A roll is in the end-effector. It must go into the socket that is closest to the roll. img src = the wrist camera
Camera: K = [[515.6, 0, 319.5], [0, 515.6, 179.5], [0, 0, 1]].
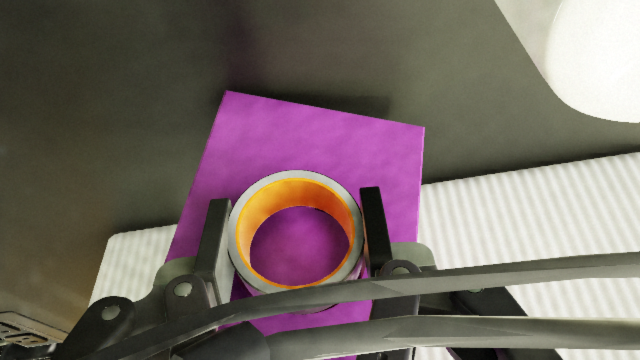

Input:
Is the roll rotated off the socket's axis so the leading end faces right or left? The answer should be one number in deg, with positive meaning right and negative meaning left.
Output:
5
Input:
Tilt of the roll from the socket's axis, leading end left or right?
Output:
right
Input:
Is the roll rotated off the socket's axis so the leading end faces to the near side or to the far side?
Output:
far side
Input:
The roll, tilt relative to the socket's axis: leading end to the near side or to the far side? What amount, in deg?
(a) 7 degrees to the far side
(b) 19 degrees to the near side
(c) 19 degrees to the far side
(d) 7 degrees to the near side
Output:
a
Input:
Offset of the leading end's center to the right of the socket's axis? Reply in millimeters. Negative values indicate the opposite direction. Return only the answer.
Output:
1
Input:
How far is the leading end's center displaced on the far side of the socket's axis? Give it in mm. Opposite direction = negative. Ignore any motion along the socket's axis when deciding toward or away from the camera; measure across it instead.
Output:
-3
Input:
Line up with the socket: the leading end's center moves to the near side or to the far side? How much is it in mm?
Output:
3 mm to the far side
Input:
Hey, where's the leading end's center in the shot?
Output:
[300, 252]
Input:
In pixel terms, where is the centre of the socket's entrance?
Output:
[299, 248]
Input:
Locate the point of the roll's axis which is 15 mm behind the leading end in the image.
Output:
[298, 238]
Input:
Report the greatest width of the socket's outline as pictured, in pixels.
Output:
138
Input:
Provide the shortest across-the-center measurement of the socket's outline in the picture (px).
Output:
123
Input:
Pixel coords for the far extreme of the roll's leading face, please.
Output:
[307, 195]
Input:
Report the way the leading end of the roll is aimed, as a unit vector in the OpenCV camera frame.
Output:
[0.00, 0.44, 0.90]
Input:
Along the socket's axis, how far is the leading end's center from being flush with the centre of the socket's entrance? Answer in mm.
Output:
3 mm
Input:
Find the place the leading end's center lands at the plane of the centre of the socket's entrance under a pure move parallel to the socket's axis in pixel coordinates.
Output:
[299, 255]
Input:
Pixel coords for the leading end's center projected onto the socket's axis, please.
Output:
[299, 244]
